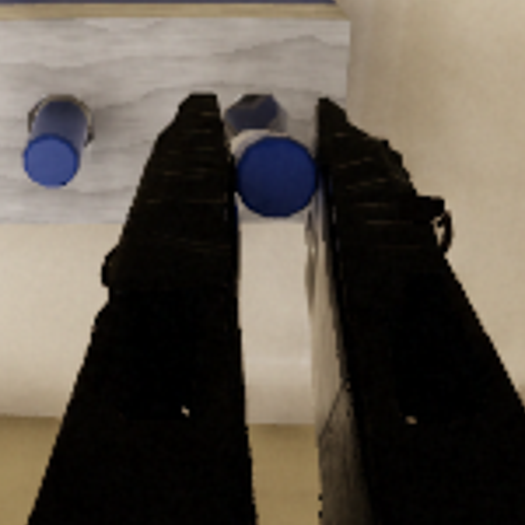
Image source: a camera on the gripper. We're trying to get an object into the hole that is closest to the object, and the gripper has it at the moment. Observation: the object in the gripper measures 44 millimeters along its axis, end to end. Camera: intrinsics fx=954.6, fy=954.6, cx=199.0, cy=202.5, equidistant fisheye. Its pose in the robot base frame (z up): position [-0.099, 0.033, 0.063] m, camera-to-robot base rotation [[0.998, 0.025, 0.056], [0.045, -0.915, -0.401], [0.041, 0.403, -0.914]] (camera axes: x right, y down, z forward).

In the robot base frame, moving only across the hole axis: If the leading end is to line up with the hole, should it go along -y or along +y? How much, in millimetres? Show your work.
Move right ≈ 1.7 mm, along [0.95, 0.32, 0.00]
Move to the far side ≈ 1.0 mm, along [0.32, -0.95, 0.00]
y: 1.7 × 0.32 + 1.0 × -0.95 = -0.4 mm
Answer: -y, 0.4 mm
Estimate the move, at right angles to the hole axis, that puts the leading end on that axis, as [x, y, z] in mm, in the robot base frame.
[1.9, -0.4, 0.0]
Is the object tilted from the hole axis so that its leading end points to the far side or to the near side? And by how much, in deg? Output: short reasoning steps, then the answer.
If it were straight, the object would be seen about 22° from end-on
It's seen about 4° from end-on
Its rear end leans 22 - 4 = 18° to the near side, so its leading end points to the far side
Answer: Far side, 18°
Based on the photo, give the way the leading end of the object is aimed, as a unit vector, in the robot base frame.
[0.06, -0.32, -0.95]
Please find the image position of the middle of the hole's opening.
(255, 124)
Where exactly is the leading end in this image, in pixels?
(254, 159)
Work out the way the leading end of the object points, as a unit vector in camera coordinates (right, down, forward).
[0.00, -0.09, 1.00]
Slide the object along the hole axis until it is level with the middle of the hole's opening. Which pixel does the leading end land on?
(244, 122)
